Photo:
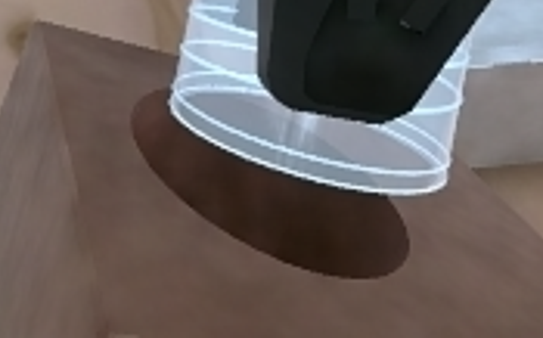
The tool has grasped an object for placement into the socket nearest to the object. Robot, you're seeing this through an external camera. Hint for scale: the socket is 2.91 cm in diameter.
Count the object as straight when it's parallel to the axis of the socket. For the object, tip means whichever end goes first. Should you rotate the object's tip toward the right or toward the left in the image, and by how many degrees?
Toward the left, 12°
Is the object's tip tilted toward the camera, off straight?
Yes.
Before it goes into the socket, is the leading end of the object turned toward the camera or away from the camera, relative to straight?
toward
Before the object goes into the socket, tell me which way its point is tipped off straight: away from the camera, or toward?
Toward
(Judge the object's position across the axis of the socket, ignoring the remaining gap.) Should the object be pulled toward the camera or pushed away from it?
pulled
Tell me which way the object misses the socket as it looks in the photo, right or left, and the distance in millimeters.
Right, 2 millimeters
